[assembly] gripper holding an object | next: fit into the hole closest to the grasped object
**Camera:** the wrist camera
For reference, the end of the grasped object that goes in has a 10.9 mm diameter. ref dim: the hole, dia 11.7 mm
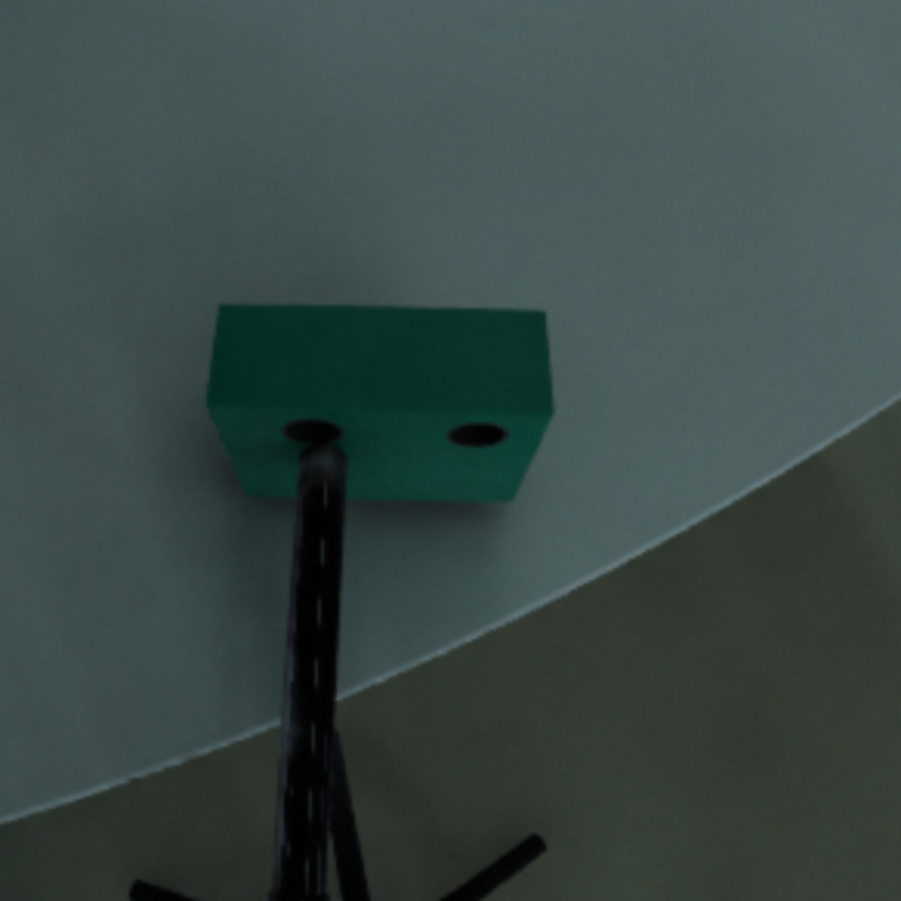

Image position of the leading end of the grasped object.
(323, 450)

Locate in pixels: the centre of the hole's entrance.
(312, 432)

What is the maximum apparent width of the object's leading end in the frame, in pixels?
48 px

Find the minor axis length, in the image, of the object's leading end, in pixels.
18 px

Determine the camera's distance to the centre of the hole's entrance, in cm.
17.7 cm

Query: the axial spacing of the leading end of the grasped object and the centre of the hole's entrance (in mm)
0.8 mm

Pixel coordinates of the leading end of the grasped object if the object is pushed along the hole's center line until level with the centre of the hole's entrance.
(323, 447)

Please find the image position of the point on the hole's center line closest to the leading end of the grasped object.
(312, 435)

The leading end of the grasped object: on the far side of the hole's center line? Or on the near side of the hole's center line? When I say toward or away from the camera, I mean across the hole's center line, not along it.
Far side

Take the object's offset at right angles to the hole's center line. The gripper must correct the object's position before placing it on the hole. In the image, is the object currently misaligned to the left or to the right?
To the right

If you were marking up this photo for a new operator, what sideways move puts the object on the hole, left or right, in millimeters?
Left, 2.7 mm

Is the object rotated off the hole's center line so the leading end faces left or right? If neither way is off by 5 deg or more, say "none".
none
